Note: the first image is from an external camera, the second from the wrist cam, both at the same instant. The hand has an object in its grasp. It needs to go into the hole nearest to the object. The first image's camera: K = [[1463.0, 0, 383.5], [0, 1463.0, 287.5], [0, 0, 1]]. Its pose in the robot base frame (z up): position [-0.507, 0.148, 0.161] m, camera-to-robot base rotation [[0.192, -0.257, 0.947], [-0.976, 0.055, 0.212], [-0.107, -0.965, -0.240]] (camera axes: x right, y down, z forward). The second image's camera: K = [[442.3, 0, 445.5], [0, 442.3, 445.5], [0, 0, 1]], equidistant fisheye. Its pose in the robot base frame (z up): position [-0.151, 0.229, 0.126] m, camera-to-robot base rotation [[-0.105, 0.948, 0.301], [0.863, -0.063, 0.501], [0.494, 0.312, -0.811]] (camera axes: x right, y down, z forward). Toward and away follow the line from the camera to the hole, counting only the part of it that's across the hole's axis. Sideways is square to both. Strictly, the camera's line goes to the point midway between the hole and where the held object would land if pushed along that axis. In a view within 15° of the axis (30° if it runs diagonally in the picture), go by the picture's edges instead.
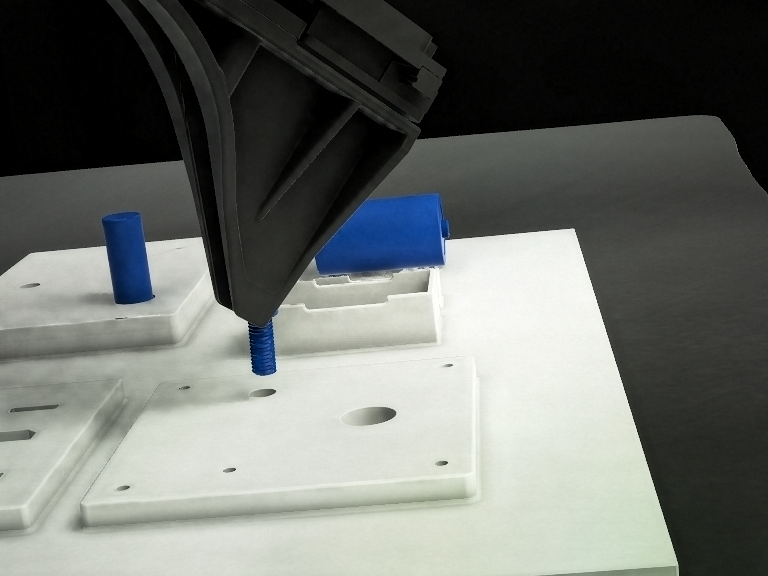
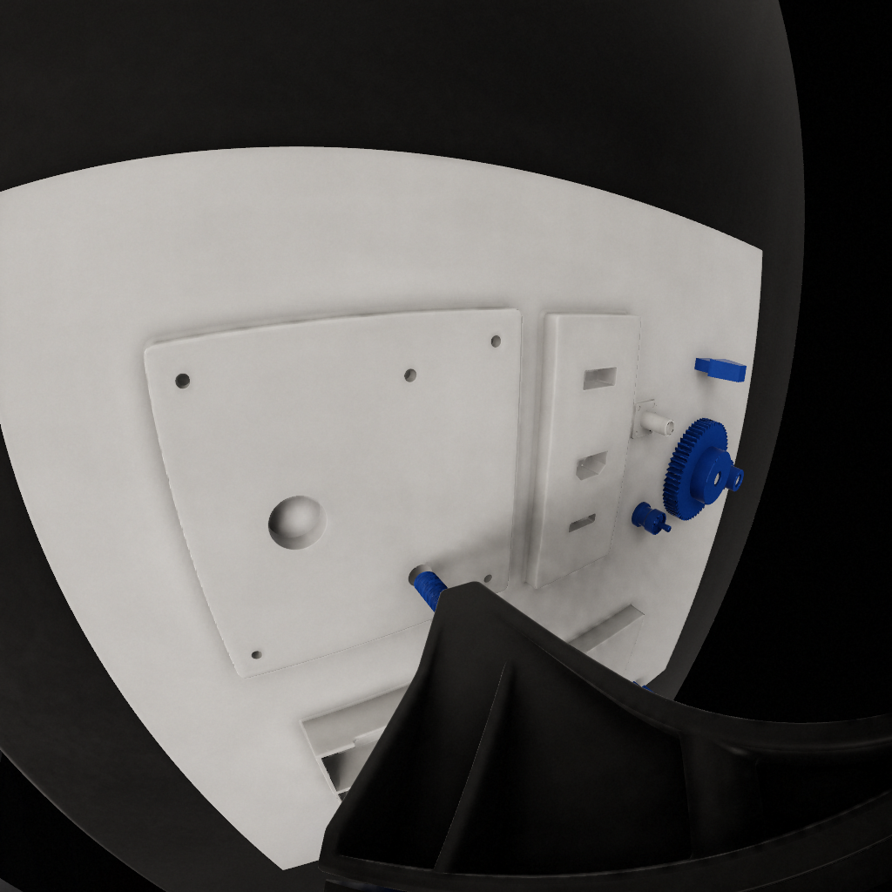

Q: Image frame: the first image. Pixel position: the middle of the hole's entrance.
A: (262, 392)
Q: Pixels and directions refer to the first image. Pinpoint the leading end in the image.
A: (264, 371)
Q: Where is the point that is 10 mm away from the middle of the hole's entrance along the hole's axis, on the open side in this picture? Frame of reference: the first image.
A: (258, 364)
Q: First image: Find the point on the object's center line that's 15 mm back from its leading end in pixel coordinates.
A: (260, 328)
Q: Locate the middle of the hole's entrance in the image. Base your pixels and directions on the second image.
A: (420, 575)
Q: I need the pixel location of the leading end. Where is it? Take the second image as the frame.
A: (425, 581)
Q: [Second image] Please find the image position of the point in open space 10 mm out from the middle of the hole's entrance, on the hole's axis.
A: (434, 591)
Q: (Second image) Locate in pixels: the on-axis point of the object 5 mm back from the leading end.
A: (431, 588)
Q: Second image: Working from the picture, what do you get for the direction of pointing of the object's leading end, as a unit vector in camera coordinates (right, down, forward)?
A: [-0.43, -0.22, 0.87]
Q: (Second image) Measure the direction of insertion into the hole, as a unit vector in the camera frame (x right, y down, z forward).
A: [-0.49, -0.31, 0.81]
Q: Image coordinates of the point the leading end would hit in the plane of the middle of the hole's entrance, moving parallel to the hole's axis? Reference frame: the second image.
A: (413, 567)
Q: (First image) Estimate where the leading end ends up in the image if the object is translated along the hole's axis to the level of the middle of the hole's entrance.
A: (267, 396)
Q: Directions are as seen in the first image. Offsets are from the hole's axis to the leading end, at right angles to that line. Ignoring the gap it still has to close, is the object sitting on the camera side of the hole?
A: Yes
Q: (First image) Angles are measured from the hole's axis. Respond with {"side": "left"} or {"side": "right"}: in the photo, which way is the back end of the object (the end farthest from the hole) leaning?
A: {"side": "right"}
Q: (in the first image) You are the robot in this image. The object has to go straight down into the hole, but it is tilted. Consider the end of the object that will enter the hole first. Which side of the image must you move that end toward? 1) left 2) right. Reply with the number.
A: 2
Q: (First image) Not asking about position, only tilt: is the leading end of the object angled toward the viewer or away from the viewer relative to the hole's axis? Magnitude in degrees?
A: Away, 7 degrees
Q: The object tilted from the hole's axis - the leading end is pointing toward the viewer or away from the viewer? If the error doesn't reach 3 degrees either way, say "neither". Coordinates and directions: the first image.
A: Away
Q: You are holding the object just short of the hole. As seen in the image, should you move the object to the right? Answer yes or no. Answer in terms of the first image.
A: No
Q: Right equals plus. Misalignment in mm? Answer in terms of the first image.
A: 1.5 mm
